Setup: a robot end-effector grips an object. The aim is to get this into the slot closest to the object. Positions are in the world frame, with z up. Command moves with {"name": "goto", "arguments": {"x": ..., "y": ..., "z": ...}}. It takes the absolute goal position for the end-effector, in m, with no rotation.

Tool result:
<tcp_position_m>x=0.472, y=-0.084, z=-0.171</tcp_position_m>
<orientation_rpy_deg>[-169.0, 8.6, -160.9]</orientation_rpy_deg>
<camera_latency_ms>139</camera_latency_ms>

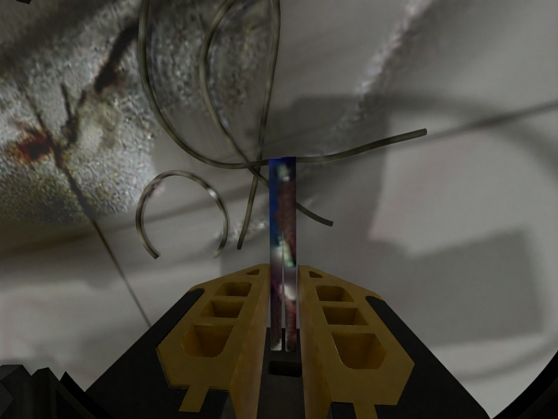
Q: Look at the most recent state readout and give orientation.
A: [-169.0, 8.6, -160.9]

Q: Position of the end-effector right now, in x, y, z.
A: x=0.472, y=-0.084, z=-0.171

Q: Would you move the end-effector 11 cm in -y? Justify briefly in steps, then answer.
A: Now at x=0.472, y=-0.084, z=-0.171
Move by x=0.000, y=-0.110, z=0.000
x: 0.472 + 0.000 = 0.472
y: -0.084 - 0.110 = -0.194
z: -0.171 + 0.000 = -0.171
So: {"name": "goto", "arguments": {"x": 0.472, "y": -0.194, "z": -0.171}}
